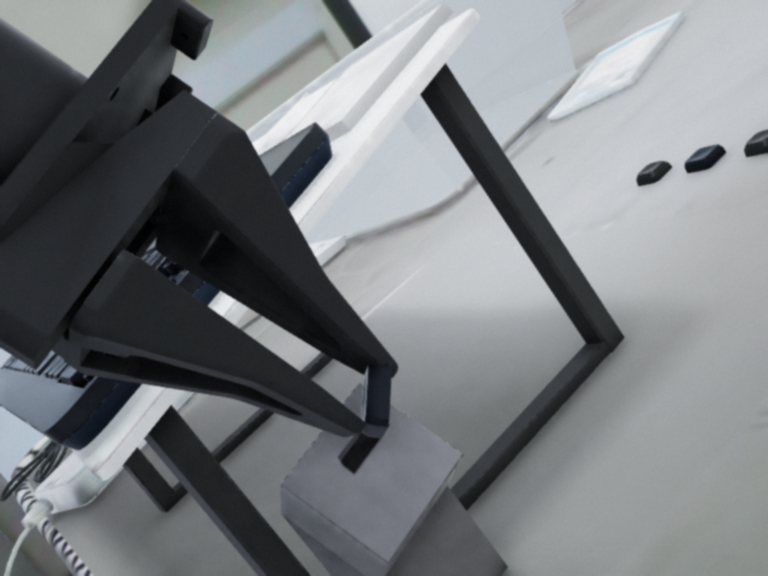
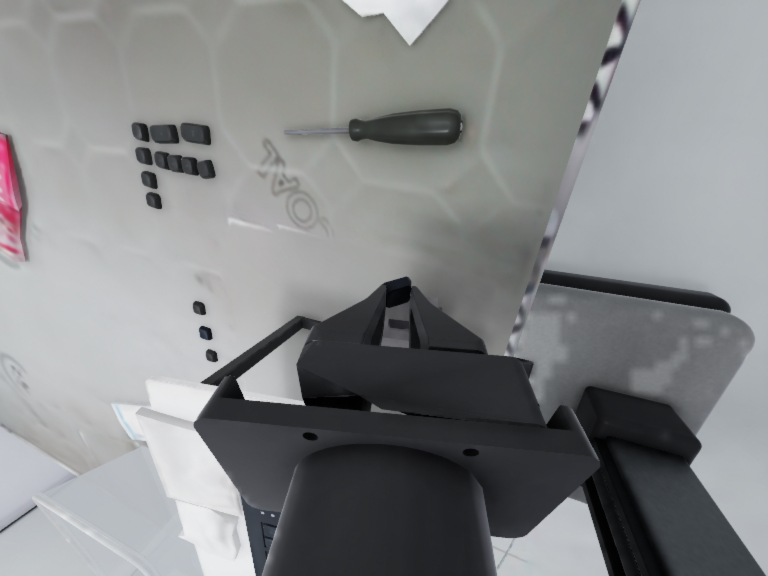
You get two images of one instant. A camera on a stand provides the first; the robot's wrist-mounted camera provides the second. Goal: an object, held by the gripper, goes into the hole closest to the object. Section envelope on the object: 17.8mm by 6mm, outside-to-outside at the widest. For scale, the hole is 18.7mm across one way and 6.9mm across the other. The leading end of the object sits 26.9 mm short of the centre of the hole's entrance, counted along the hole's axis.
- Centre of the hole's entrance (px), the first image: [363, 442]
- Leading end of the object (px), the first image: [371, 407]
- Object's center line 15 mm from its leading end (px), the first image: [377, 394]
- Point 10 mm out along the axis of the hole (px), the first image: [365, 432]
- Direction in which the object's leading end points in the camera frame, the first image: [-0.11, 0.34, 0.93]
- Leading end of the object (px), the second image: [396, 303]
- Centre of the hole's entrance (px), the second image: [400, 324]
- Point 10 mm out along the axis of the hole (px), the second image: [400, 317]
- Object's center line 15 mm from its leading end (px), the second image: [397, 287]
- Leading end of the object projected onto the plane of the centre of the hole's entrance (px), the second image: [398, 324]
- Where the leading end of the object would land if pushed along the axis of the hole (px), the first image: [365, 437]

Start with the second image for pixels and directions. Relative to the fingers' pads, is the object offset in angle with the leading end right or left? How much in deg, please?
Right, 0.2°

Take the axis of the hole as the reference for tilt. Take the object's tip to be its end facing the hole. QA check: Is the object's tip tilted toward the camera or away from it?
The tip is tilted 3.8° toward the camera.

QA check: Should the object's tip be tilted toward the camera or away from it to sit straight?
The tip should be tilted 3.8° away from the camera.

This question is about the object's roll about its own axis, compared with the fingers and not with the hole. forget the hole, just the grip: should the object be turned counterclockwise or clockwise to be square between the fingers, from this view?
clockwise

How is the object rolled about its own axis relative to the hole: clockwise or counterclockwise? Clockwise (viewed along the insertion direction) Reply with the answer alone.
Counterclockwise

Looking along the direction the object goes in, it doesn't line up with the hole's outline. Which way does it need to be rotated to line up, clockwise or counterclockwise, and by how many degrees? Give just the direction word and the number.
clockwise 32.5

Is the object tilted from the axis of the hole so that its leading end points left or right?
Left

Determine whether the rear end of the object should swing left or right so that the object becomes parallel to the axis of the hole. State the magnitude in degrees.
Left, 5.2°

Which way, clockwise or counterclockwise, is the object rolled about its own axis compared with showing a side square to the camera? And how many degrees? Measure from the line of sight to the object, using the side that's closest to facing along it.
Counterclockwise, 26.1°

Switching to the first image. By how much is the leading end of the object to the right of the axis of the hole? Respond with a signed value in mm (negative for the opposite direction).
0
